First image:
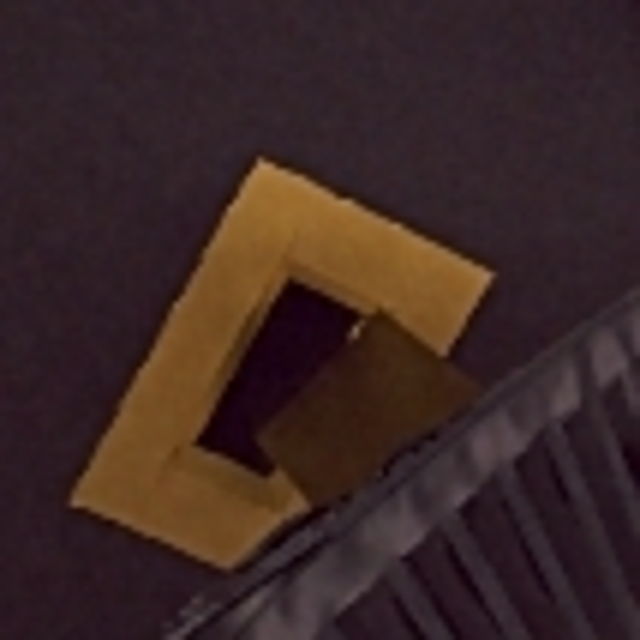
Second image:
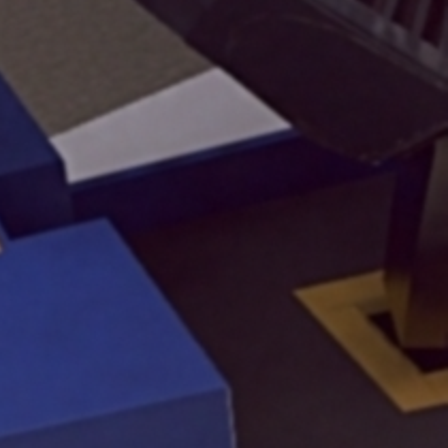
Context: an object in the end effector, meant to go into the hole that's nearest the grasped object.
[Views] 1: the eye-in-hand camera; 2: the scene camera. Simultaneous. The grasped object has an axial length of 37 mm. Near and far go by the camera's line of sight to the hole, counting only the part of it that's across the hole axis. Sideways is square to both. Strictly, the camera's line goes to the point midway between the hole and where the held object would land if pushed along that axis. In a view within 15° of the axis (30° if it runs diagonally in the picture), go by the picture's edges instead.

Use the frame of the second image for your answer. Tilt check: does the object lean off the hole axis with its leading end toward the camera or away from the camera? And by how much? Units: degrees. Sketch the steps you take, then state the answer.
If it were straight, the object would be seen about 53° from end-on
It's seen about 45° from end-on
Its rear end leans 53 - 45 = 8° toward the camera, so its leading end points away from the camera
Answer: away, 8 degrees
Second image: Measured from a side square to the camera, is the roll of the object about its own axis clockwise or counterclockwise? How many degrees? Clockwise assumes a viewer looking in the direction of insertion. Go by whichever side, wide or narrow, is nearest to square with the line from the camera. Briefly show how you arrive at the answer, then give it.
Across its leading end, its midline runs from (391,312) to (434,312)
Square to the camera, that would run from (391,309) to (434,315)
So it's rolled about 14° counterclockwise
Answer: counterclockwise, 14 degrees
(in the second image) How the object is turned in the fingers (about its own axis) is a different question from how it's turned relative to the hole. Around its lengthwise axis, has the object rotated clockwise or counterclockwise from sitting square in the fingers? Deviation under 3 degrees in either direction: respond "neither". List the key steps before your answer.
Across its leading end, its midline runs from (391,312) to (434,312)
Square in the fingers, that would run from (393,316) to (431,308)
So it's rolled about 18° clockwise
Answer: clockwise
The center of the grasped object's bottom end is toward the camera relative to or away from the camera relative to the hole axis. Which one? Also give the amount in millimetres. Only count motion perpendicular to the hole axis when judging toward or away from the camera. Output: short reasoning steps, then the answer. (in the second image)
The second image: leading end at (412,312), hole at (418,329)
The first image: leading end at (340,396), hole at (282,387)
Let g be the gap along the axis, d the offset away from the second image's camera, and s the offset to the right in the second image
s ≈ -0.5 mm
In the second image it looks 2.0 mm out along the axis: 0.79 g + 0.61 d = 2.0
In the first image it looks 3.2 mm across the axis (right is positive): -0.98 d - 0.18 s = 3.2
Solving: g = 5.0 mm, d = -3.2 mm
Answer: toward, 3.2 mm
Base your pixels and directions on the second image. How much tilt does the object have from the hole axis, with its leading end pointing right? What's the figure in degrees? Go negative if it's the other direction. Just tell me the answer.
-4
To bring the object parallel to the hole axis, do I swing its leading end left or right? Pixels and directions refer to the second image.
right
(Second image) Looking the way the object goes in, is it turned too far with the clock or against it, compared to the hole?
With it
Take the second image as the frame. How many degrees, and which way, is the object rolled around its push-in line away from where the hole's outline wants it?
19° clockwise.
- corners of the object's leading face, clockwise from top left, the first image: (380,307), (426,354), (300,485), (253,439)
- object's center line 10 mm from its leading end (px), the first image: (384,438)
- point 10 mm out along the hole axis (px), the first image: (308,450)
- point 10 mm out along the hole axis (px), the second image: (416,263)
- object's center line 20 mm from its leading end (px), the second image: (425,187)
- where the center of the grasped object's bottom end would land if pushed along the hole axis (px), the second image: (413,344)
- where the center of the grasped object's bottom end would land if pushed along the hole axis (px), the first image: (326,367)
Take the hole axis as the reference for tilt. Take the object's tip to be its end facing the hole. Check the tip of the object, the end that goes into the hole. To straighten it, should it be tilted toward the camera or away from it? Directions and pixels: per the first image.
Toward the camera
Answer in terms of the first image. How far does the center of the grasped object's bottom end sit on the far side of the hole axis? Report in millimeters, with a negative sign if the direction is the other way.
0.0
